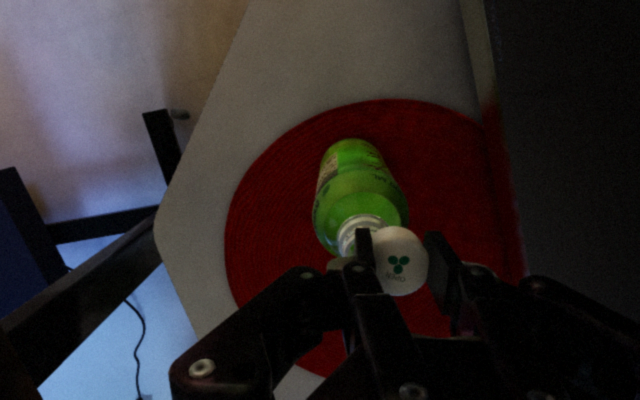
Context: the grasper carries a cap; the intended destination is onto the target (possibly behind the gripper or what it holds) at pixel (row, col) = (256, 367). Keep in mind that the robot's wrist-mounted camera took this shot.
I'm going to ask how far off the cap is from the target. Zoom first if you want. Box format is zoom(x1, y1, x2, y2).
zoom(310, 150, 490, 330)
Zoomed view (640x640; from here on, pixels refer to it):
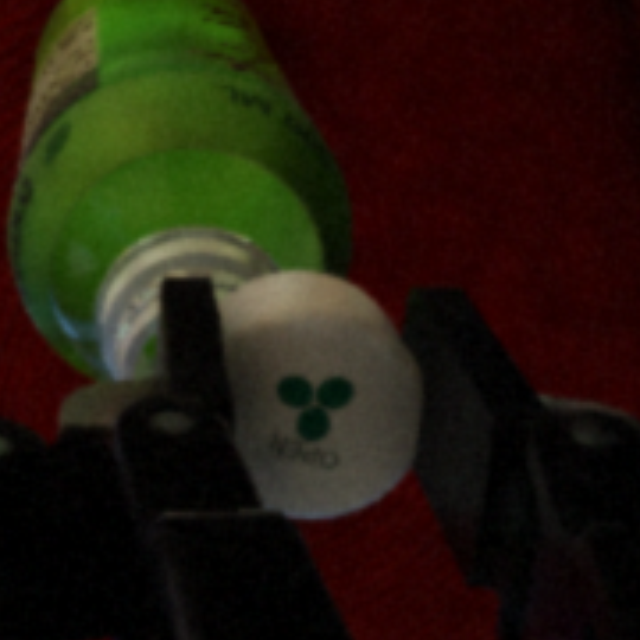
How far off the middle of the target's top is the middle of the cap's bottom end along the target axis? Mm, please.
5.3 mm
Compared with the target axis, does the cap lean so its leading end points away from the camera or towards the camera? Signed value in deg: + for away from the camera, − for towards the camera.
6
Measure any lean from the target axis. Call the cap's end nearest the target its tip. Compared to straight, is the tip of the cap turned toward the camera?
No
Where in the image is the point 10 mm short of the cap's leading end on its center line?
(305, 395)
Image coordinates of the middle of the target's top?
(203, 378)
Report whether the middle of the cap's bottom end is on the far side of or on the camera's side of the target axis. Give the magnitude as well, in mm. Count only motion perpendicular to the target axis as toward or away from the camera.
1.1 mm to the camera's side
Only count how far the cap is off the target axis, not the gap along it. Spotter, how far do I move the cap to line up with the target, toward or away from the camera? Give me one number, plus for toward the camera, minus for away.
-1.1 mm
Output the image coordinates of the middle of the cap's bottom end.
(293, 368)
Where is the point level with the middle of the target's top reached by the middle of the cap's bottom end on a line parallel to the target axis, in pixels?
(288, 351)
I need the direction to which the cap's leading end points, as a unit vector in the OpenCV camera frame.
[0.05, -0.22, 0.97]
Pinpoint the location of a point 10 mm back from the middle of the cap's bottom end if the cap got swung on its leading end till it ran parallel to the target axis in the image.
(305, 402)
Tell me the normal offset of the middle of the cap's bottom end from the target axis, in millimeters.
13.0
